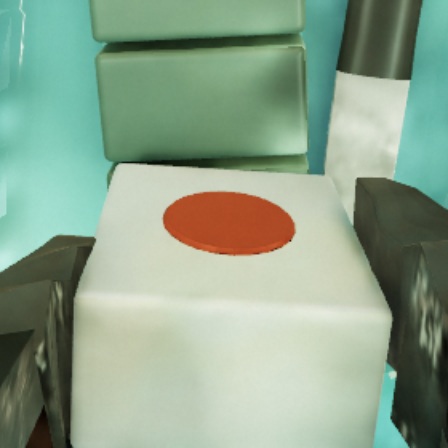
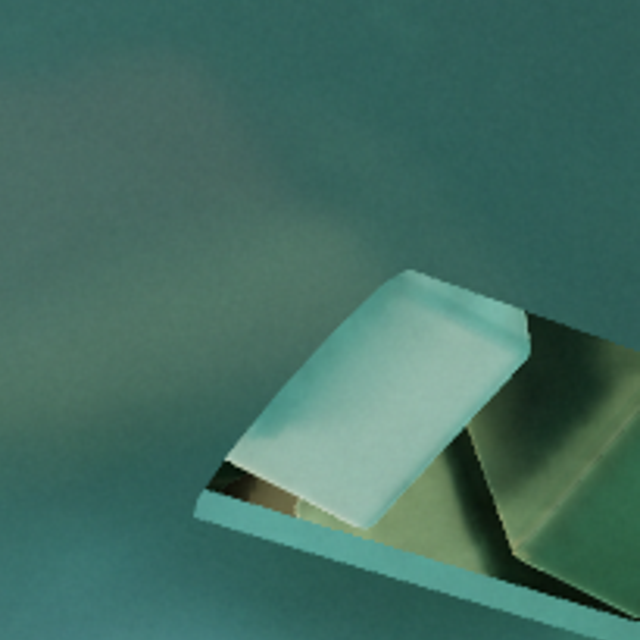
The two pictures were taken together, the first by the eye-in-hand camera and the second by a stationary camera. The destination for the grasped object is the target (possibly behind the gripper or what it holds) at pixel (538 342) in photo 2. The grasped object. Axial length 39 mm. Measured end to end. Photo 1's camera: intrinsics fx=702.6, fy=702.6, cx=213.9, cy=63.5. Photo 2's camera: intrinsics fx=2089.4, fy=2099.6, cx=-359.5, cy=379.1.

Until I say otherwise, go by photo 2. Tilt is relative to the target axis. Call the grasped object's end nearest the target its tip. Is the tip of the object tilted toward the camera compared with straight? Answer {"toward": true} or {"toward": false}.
{"toward": true}
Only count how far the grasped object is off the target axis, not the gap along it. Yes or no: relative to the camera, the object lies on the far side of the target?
Yes
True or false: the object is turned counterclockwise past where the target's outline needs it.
False
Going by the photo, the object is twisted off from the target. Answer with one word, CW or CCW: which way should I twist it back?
CCW
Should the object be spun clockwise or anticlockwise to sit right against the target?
anticlockwise
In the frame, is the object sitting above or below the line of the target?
Below
